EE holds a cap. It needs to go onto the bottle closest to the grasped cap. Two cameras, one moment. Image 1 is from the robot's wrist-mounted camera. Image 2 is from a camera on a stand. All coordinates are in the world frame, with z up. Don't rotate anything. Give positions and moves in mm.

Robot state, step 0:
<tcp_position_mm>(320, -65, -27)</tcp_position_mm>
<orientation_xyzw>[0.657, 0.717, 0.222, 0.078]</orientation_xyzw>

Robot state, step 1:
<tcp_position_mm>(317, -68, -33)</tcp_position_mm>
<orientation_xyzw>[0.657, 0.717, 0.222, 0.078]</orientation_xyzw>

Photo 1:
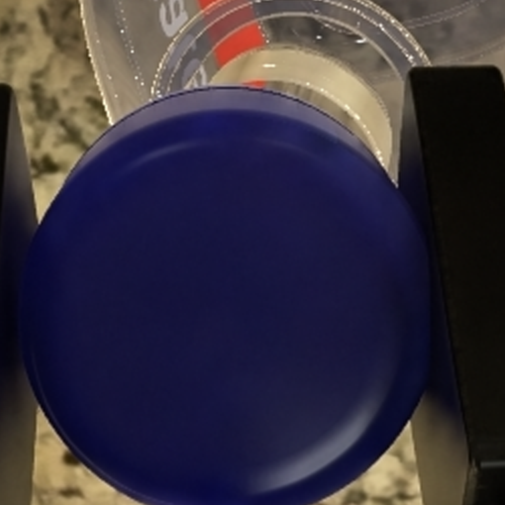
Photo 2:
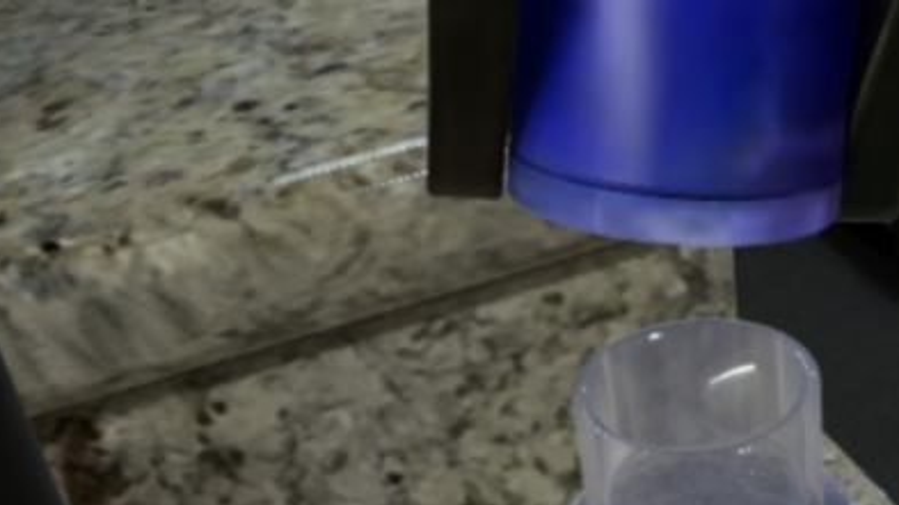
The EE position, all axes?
(317, -68, -33)
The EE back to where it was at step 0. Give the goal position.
(320, -65, -27)
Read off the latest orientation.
[0.657, 0.717, 0.222, 0.078]
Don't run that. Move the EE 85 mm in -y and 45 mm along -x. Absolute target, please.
(272, -153, -33)
